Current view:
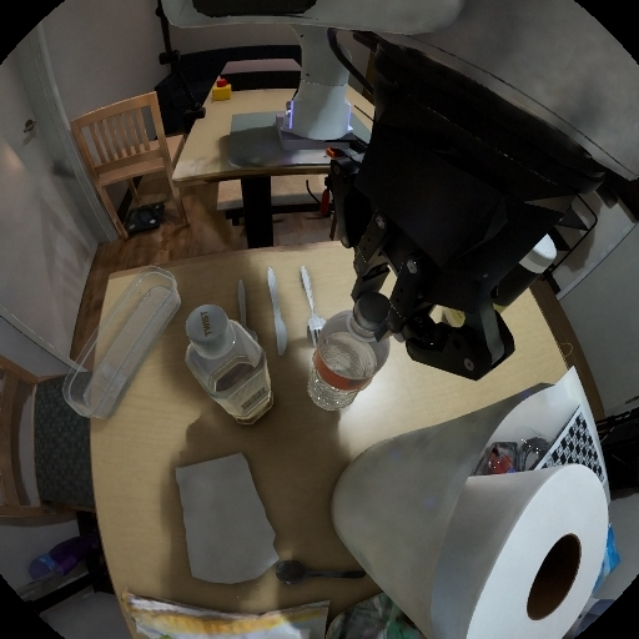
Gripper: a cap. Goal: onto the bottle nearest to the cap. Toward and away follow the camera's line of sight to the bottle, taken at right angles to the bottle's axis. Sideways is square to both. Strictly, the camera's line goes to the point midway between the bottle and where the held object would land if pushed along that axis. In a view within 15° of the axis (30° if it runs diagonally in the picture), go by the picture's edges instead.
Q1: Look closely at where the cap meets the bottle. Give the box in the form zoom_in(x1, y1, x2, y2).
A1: zoom_in(280, 270, 410, 400)
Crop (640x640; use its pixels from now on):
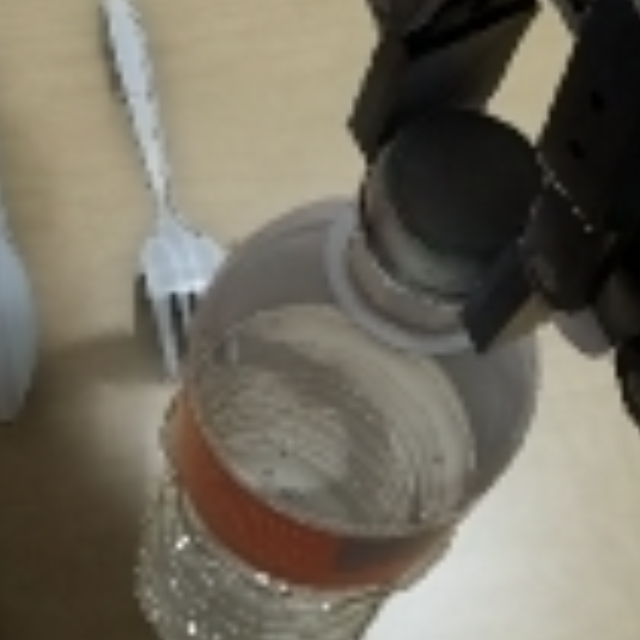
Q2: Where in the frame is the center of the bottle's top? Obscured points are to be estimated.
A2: (436, 235)
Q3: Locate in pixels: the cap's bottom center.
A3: (454, 214)
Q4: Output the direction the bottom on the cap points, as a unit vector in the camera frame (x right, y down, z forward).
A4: [-0.03, 0.36, 0.93]
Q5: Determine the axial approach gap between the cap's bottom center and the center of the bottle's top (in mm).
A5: 3.0
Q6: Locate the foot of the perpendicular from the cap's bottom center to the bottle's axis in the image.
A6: (441, 225)
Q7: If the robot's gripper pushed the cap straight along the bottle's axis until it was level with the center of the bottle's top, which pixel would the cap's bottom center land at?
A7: (449, 224)
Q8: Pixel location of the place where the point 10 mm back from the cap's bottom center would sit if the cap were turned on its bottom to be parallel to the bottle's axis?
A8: (471, 179)
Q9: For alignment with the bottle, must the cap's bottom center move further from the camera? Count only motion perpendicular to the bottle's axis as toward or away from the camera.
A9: No
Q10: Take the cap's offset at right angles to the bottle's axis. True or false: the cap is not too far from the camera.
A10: False
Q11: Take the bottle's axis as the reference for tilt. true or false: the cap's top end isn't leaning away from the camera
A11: true
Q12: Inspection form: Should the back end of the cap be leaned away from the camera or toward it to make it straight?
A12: The back end should be leaned 9° away from the camera.
